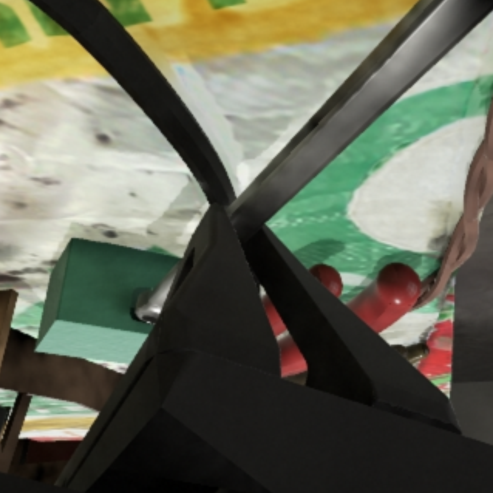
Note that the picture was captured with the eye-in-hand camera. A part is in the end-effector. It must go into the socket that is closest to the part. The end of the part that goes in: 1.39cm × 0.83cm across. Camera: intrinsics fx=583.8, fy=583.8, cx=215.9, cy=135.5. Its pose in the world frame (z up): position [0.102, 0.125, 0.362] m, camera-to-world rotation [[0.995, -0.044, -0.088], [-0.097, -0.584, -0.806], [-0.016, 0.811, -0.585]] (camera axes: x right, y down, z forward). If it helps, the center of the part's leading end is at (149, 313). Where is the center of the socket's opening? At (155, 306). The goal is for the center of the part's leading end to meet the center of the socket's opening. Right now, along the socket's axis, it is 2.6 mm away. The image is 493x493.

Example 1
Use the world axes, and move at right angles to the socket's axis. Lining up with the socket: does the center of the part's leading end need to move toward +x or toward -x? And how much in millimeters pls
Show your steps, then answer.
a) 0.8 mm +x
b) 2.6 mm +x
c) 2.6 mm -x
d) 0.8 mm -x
Move to the right ≈ 3.1 mm, along [0.87, -0.49, -0.02]
Move toward the bottom of the picture ≈ -3.9 mm, along [0.02, -0.01, 1.00]
x: 3.1 × 0.87 + -3.9 × 0.02 = 2.6 mm
=> b

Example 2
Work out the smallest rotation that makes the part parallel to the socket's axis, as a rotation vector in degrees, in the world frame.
[1, -1, 0]

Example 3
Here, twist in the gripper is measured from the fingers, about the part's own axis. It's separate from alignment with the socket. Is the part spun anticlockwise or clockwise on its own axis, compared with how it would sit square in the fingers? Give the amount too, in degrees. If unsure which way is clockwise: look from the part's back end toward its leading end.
Clockwise, 1 degree

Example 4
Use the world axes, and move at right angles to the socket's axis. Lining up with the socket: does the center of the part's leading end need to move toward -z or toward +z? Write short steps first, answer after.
Move to the right ≈ 3.1 mm, along [0.87, -0.49, -0.02]
Move toward the bottom of the picture ≈ -3.9 mm, along [0.02, -0.01, 1.00]
z: 3.1 × -0.02 + -3.9 × 1.0 = -4.0 mm
=> -z

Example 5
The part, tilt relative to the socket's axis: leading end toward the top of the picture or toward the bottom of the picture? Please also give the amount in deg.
Down, 1 degree

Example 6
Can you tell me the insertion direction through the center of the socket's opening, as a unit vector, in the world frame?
[-0.49, -0.87, 0.00]

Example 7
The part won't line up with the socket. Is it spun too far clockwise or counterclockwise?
It's spun 10° too far clockwise.

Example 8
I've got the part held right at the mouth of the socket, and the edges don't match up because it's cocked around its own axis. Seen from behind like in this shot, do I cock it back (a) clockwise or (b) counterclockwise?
b

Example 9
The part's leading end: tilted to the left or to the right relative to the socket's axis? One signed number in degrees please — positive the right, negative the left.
0

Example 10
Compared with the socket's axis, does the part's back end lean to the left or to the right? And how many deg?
0 degrees

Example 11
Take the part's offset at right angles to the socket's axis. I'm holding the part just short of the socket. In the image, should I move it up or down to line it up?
up

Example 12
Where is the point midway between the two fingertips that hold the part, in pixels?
(227, 227)

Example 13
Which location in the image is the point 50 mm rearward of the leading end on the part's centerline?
(200, 262)

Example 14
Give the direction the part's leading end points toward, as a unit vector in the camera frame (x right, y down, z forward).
[-0.41, 0.54, 0.73]

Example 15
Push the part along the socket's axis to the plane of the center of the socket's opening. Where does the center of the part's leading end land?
(146, 315)

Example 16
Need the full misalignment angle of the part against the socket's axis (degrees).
1 degree
